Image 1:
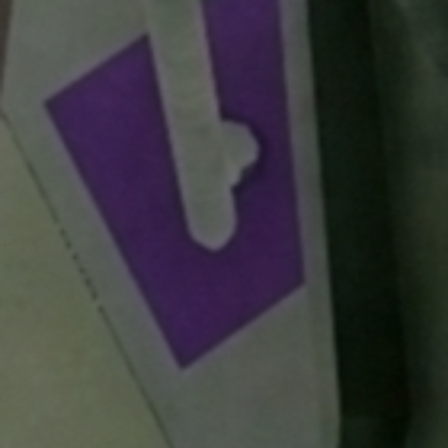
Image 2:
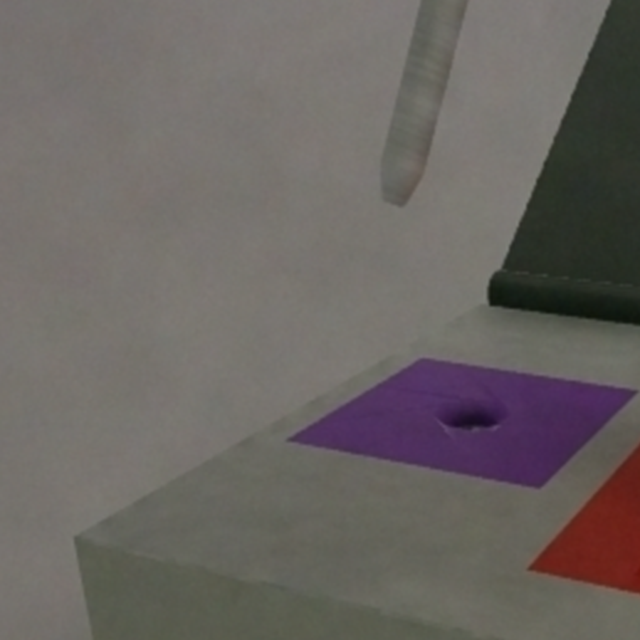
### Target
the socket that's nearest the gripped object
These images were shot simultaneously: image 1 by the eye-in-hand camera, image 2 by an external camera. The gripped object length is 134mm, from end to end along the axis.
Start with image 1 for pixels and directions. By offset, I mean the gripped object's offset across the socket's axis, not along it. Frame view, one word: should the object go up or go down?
up

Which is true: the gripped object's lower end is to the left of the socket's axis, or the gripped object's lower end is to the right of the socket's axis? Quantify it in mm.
right, 0.3 mm

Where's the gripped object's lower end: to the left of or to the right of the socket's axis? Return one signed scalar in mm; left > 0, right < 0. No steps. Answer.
-0.3

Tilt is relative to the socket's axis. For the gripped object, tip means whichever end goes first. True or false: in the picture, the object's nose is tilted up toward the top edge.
False

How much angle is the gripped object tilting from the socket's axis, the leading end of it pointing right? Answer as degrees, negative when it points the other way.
1

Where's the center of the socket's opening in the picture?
(227, 151)

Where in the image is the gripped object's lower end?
(214, 236)

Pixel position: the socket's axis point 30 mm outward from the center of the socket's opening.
(210, 133)

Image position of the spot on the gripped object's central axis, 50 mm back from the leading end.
(172, 8)

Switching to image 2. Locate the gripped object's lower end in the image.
(393, 204)

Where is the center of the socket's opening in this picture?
(472, 414)

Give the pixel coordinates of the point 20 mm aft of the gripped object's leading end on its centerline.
(437, 27)

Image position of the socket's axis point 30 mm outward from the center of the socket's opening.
(466, 179)

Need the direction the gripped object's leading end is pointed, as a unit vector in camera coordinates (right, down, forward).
[-0.28, 0.94, 0.18]

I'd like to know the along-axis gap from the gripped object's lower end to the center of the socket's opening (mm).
28.1 mm

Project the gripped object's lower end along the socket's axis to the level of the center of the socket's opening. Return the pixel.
(405, 431)

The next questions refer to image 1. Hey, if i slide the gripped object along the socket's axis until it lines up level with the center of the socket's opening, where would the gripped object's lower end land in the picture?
(230, 242)

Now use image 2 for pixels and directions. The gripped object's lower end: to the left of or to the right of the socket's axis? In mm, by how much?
left, 8.5 mm

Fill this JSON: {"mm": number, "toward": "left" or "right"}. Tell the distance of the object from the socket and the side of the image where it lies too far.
{"mm": 8.5, "toward": "left"}
